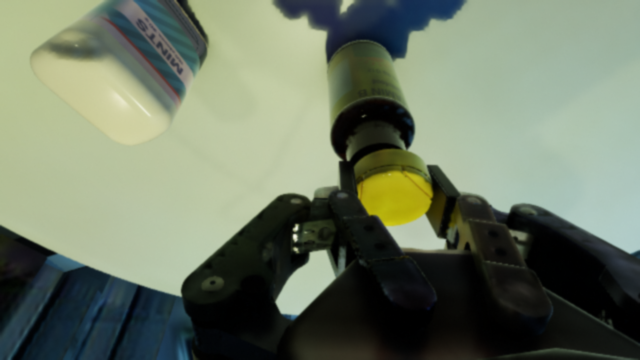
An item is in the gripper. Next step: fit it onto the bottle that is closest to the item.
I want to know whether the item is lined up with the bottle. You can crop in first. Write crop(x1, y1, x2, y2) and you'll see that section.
crop(320, 60, 480, 220)
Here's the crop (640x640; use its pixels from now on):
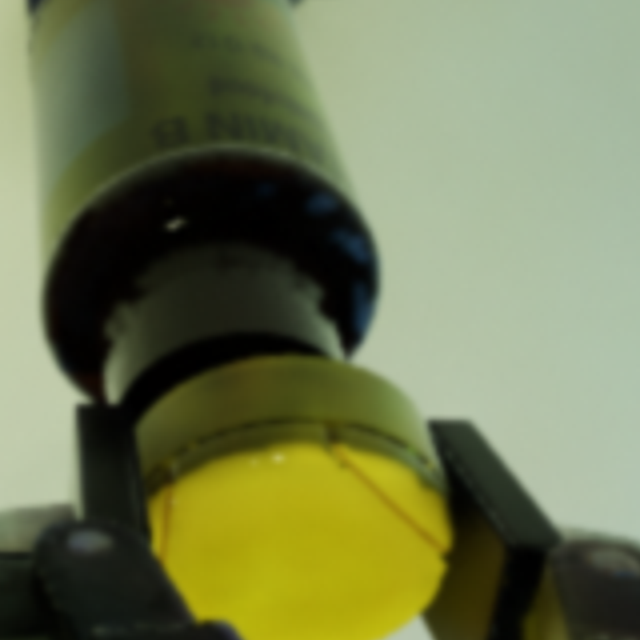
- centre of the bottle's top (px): [232, 426]
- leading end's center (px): [273, 471]
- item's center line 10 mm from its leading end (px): [281, 529]
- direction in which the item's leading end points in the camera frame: [0.05, -0.72, 0.69]
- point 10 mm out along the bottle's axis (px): [243, 480]
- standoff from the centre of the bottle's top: 7.2 mm
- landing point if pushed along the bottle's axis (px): [265, 433]
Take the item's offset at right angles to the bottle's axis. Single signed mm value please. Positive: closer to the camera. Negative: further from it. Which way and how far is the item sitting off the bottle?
-2.6
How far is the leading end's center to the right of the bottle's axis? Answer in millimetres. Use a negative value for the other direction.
4.0
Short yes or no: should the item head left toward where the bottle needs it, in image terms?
Yes
